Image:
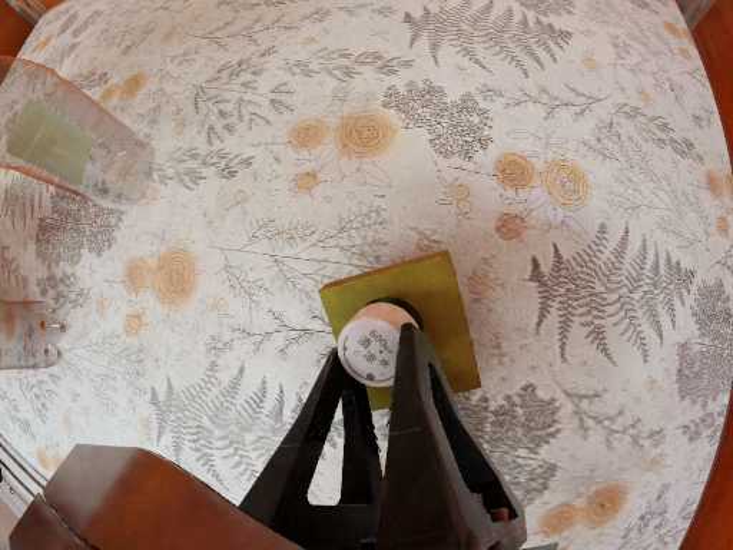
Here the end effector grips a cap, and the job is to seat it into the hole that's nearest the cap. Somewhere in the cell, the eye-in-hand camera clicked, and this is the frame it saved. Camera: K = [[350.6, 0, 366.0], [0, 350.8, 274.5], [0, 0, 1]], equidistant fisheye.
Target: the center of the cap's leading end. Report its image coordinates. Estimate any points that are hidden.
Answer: [385, 337]
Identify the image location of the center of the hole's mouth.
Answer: [388, 330]
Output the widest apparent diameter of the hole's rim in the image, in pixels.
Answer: 69 px
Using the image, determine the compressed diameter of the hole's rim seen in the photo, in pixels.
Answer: 64 px
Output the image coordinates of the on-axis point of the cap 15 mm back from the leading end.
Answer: [372, 354]
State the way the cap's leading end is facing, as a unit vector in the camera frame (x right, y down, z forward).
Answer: [0.36, -0.24, 0.90]
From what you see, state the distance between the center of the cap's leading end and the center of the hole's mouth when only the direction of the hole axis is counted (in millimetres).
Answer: 13.9 mm
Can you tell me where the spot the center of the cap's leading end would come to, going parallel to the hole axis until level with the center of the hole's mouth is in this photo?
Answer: [388, 325]
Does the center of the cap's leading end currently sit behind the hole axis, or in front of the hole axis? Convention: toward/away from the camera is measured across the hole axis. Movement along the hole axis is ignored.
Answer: In front
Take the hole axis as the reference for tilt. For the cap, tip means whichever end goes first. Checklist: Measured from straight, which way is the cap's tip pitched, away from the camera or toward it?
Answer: The tip is pitched 4° toward the camera.
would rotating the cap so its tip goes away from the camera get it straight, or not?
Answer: yes
